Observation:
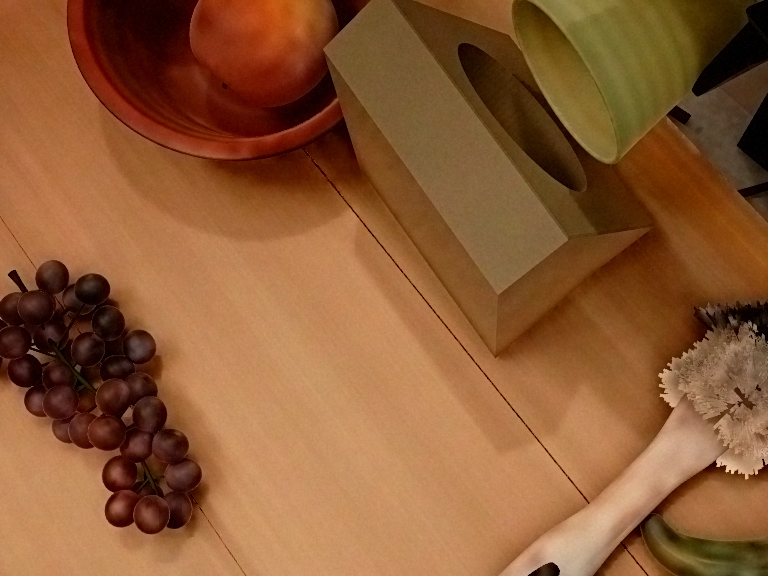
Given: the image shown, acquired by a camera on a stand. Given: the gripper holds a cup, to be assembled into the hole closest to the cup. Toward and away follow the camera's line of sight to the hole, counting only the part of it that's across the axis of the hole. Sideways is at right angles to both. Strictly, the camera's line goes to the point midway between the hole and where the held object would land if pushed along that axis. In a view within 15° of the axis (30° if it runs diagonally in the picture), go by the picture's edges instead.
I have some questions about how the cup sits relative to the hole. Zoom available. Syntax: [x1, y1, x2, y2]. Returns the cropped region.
[320, 0, 750, 430]
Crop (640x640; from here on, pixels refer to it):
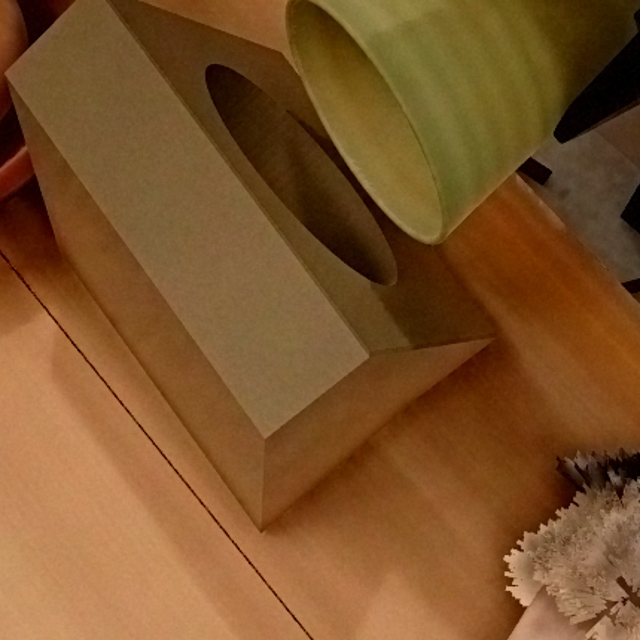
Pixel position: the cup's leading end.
(361, 122)
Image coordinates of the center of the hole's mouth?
(303, 173)
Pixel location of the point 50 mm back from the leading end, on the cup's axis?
(514, 28)
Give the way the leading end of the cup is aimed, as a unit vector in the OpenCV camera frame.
[-0.85, 0.53, -0.02]
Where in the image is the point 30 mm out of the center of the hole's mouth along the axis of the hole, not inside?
(385, 102)
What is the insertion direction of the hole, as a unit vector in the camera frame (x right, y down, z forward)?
[-0.70, 0.58, 0.42]
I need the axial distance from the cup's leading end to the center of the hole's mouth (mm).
21.4 mm
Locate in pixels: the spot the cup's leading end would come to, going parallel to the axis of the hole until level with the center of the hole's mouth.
(303, 173)
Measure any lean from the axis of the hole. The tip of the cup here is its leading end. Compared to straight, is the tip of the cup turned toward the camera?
Yes
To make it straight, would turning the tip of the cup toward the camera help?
No
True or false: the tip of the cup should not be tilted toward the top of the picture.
True
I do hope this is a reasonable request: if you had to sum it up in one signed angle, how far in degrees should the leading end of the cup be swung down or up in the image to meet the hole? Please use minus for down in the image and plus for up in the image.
-9.3°
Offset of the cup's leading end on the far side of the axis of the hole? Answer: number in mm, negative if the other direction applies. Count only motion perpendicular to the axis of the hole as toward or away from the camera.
-0.5
